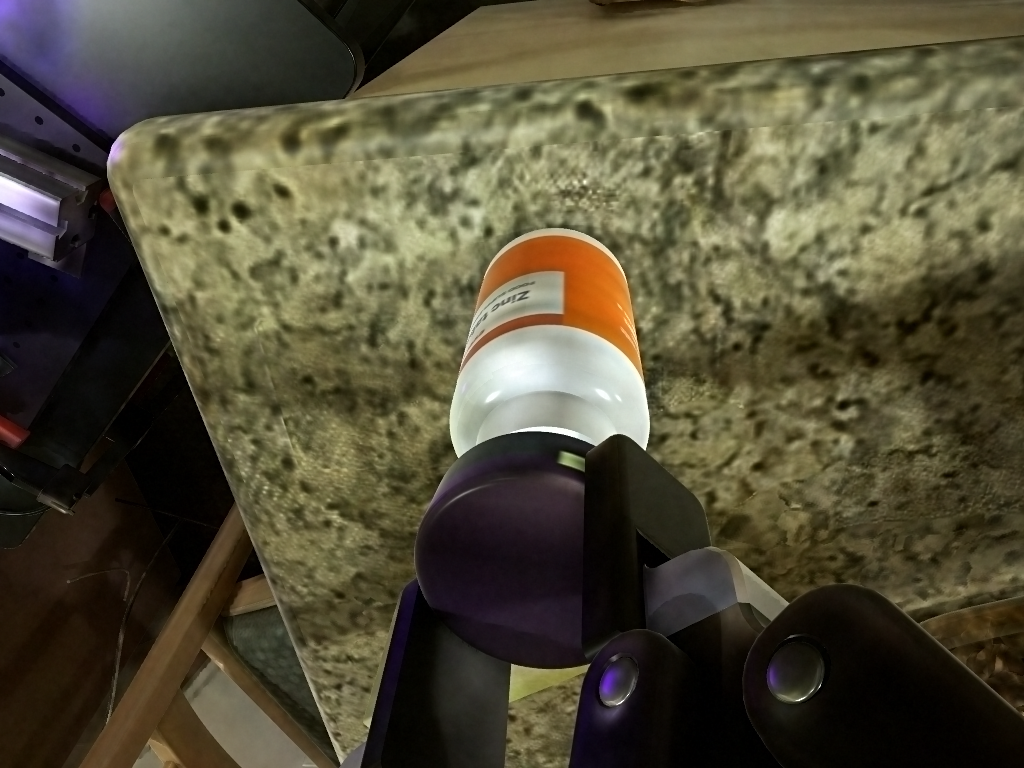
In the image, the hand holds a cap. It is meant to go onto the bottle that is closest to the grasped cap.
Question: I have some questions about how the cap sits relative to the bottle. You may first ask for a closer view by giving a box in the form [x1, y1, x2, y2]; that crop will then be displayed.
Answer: [280, 140, 810, 670]
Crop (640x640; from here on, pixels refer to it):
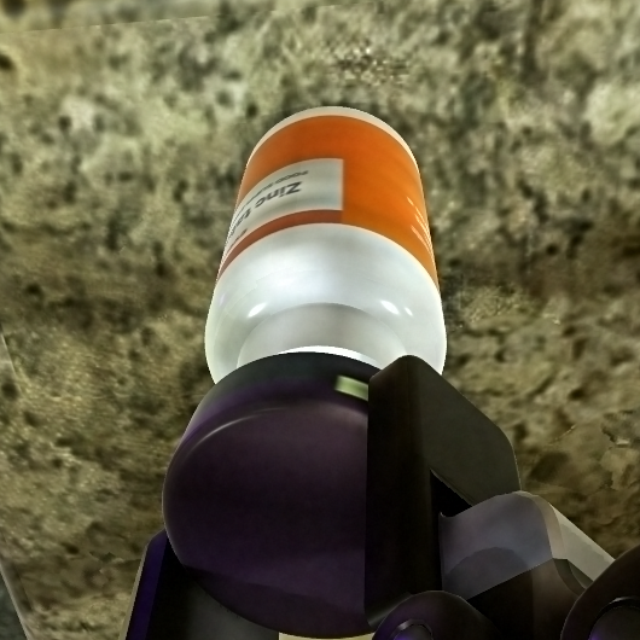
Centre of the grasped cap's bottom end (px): (318, 469)
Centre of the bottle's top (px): (321, 420)
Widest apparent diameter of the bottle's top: 184 px
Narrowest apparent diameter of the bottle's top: 141 px
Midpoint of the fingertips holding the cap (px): (318, 481)
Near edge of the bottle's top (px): (324, 345)
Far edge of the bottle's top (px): (318, 488)
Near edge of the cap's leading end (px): (325, 350)
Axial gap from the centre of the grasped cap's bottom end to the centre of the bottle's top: 29.7 mm
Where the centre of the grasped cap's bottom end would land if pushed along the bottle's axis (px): (323, 349)
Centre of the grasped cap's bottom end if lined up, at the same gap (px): (315, 546)
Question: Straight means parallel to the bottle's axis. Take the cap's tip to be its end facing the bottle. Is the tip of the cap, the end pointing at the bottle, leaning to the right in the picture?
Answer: Yes
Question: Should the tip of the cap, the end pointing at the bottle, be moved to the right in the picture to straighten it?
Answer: No
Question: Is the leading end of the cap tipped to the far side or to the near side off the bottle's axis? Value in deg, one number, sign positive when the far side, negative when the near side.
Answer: 7
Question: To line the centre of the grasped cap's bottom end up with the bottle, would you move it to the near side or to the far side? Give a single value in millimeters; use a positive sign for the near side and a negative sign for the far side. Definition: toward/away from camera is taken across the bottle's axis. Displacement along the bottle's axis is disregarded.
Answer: -16.3
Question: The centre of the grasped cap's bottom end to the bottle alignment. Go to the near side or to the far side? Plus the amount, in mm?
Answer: 16.3 mm to the far side
